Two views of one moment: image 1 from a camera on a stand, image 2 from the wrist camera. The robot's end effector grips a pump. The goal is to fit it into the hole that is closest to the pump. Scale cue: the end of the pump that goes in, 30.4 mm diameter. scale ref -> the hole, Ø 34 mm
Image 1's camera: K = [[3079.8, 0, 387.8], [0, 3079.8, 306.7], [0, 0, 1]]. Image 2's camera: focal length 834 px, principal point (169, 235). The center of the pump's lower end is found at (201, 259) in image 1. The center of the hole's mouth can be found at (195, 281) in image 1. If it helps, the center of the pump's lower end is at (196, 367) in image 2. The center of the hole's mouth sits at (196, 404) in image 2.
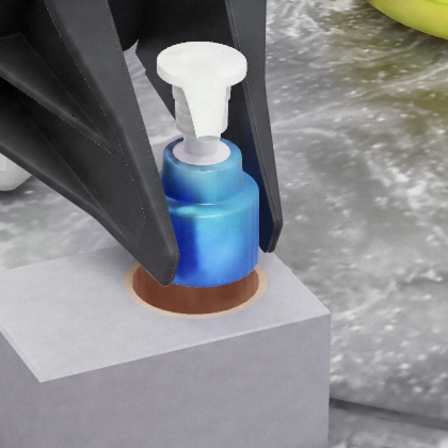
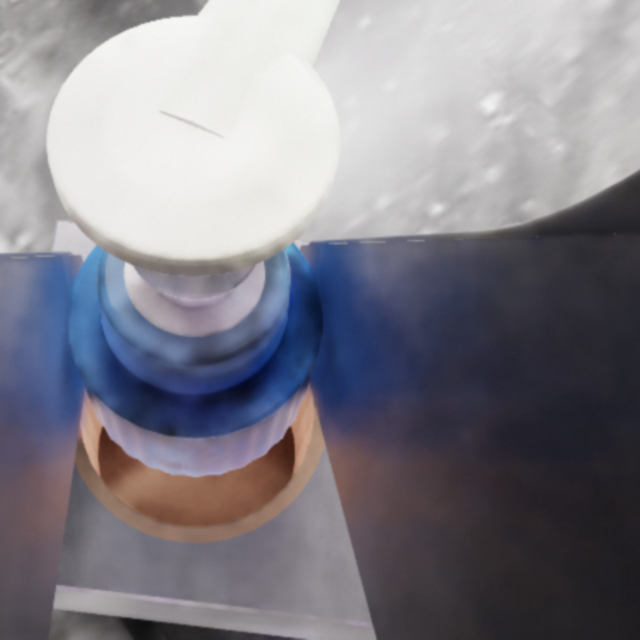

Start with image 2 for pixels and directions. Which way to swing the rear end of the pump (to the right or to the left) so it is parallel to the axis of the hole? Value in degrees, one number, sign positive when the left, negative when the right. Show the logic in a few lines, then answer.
Bottom at (196, 367)
50 mm back along its center line: (194, 173)
If it were straight, that would be at (197, 174)
The difference has a component of 2.9 px to the left
At about 11.73 px/mm, that's 2.9 / 11.73 = 0.2 mm
Its rear end leans asin(0.2 / 50) = 0° that way
Answer: 0

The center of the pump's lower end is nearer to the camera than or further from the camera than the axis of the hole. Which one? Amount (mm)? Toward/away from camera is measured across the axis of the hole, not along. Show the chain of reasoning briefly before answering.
Image 2: bottom at (196, 367), hole at (196, 404)
Image 1: bottom at (201, 259), hole at (195, 281)
Let g be the gap along the axis, d the offset away from image 2's camera, and s the offset to the right in image 2
s ≈ 0.0 mm
In image 2 it looks 5.1 mm out along the axis: 0.28 g + 0.96 d = 5.1
In image 1 it looks 5.7 mm out along the axis: 0.86 g - 0.44 d - 0.25 s = 5.7
Solving: g = 8.1 mm, d = 2.9 mm
Answer: Further, 2.9 mm
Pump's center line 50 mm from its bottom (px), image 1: (202, 89)
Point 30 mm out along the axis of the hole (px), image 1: (195, 181)
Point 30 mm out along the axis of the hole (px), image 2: (196, 328)
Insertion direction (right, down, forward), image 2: [0.03, 0.47, 0.88]
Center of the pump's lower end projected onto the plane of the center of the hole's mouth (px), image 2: (196, 385)
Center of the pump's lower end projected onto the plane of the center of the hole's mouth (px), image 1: (200, 286)

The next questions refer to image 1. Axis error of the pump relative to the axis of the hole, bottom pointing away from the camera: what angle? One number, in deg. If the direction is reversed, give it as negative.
0
